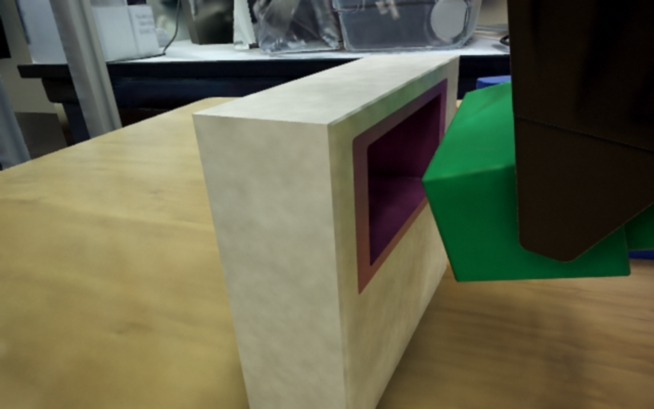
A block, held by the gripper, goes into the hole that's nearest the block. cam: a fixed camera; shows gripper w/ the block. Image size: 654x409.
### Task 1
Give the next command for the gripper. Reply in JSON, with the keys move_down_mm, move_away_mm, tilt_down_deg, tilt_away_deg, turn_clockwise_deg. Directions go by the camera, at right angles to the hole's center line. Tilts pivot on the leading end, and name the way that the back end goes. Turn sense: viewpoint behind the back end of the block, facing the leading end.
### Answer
{"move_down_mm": -0.2, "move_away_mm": 0.1, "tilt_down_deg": 17, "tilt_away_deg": 5, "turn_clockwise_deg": 8}
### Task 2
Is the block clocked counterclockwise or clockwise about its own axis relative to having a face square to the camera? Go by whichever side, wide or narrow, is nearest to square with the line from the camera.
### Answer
Counterclockwise
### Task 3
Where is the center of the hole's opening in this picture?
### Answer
x=410, y=168
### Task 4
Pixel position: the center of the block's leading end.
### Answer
x=461, y=175
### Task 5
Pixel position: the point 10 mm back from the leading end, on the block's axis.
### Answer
x=496, y=169
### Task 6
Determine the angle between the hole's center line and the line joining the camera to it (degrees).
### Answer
73
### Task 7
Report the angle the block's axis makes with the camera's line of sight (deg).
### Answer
75
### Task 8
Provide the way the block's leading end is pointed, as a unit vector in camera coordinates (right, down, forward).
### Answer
[-0.83, 0.13, 0.54]
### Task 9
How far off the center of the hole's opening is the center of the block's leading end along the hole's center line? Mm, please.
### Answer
16 mm
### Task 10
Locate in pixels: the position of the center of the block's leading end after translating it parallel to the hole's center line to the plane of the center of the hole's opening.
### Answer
x=410, y=168
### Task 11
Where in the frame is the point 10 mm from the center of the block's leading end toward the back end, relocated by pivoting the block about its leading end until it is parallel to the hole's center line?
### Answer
x=496, y=179
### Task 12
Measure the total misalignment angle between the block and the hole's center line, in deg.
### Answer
17
